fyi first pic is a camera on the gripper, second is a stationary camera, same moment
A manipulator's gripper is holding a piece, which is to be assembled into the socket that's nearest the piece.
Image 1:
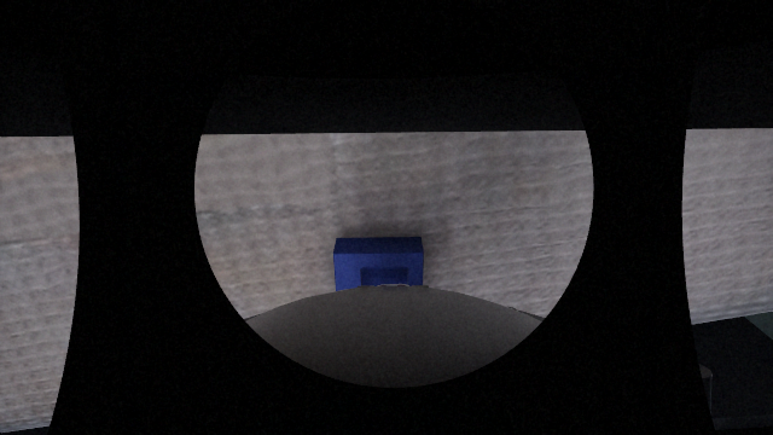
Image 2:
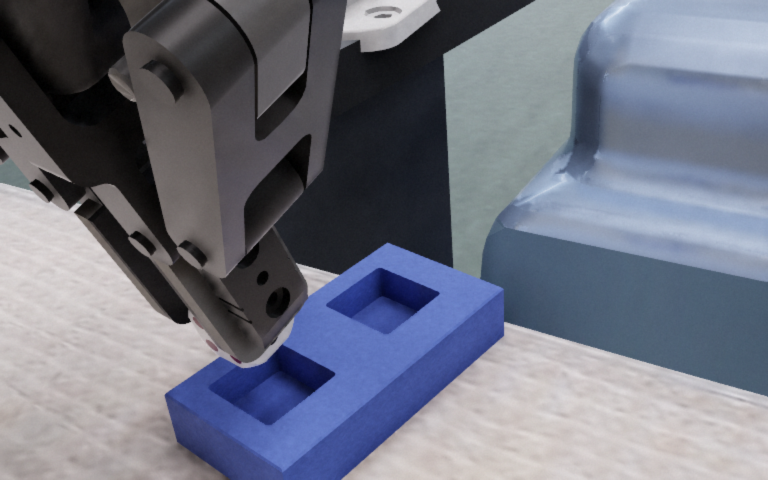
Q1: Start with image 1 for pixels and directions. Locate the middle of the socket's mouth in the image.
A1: [384, 287]

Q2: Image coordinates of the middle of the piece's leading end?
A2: [392, 301]

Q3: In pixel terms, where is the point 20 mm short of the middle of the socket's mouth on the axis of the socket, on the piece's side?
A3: [384, 313]

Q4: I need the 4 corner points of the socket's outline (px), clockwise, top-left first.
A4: [360, 267], [408, 266], [408, 307], [361, 308]

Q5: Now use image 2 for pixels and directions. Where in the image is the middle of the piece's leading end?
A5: [253, 338]

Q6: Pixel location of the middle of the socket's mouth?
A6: [271, 380]

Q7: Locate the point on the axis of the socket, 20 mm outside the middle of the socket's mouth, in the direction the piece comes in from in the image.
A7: [258, 311]

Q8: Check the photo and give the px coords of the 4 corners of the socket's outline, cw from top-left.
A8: [205, 387], [274, 340], [337, 373], [269, 427]

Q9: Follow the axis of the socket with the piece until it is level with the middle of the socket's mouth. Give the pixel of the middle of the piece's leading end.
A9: [261, 375]

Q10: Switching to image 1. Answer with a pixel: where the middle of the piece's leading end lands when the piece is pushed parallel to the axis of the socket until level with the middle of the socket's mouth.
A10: [392, 287]

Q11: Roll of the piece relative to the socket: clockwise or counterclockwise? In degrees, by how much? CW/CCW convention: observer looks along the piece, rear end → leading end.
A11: 2° counterclockwise

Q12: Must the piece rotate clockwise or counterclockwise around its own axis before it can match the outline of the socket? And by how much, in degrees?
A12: 2° clockwise

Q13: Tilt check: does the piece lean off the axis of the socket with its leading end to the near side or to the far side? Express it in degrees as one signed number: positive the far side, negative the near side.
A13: 14

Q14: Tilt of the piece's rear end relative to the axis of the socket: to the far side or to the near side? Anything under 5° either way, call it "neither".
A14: near side
